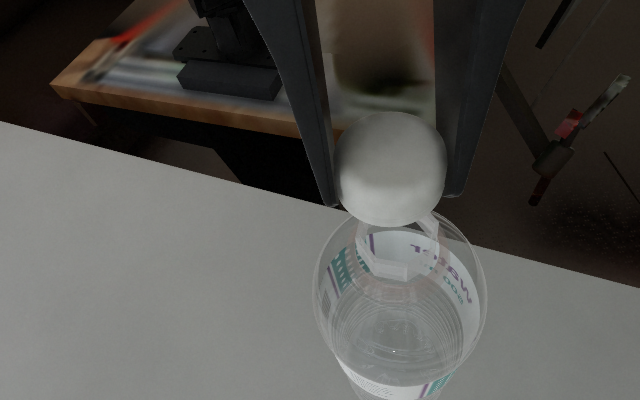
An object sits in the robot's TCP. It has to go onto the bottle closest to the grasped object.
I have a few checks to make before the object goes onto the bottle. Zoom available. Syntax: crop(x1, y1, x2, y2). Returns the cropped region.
crop(280, 130, 510, 360)
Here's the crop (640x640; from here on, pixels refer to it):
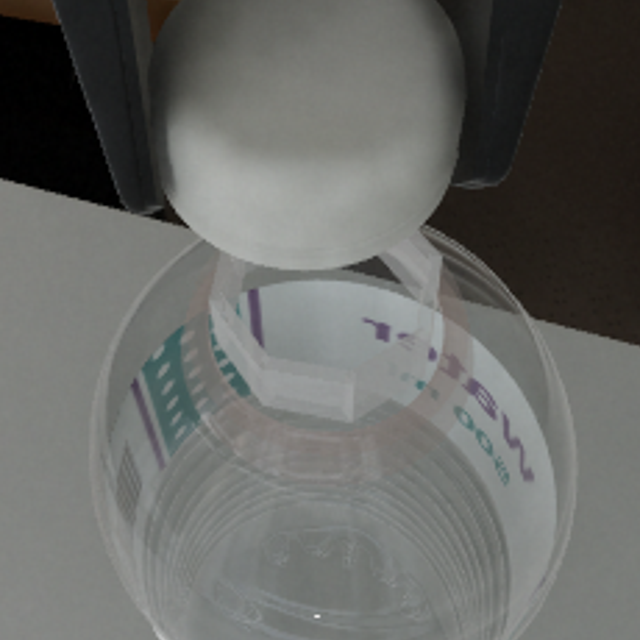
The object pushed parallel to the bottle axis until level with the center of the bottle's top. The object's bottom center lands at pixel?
[302, 204]
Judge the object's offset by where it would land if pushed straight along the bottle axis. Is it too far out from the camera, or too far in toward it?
Too far out from the camera, 8.7 mm.
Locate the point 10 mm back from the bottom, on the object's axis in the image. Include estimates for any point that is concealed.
[302, 73]
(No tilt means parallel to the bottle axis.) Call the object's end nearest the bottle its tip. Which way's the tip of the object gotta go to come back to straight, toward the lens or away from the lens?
Toward
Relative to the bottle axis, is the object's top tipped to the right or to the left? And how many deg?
1° right
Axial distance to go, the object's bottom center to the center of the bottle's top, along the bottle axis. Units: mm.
11.7 mm
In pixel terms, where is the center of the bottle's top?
[324, 277]
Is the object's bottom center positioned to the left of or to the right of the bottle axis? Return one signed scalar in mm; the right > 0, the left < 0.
-2.1
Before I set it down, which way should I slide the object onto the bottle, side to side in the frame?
Right
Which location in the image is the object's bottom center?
[301, 137]
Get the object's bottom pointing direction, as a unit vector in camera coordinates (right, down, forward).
[0.14, 0.52, 0.84]
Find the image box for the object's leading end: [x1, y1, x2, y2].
[154, 22, 457, 269]
